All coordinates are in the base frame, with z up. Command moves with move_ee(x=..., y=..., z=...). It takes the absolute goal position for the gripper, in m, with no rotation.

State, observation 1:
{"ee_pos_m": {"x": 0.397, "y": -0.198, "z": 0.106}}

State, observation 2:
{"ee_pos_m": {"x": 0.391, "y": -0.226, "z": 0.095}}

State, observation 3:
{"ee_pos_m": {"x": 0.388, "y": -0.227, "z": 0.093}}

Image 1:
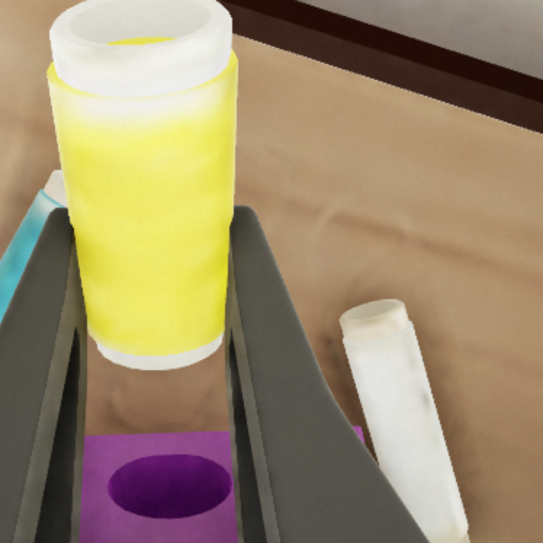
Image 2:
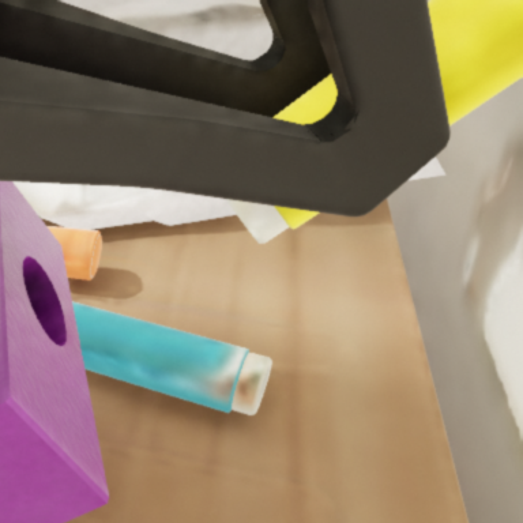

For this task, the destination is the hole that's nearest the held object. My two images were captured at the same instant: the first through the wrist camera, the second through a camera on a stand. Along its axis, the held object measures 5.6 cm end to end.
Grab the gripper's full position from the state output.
{"x": 0.388, "y": -0.227, "z": 0.093}
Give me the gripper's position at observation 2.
{"x": 0.391, "y": -0.226, "z": 0.095}
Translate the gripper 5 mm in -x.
move_ee(x=0.383, y=-0.227, z=0.093)
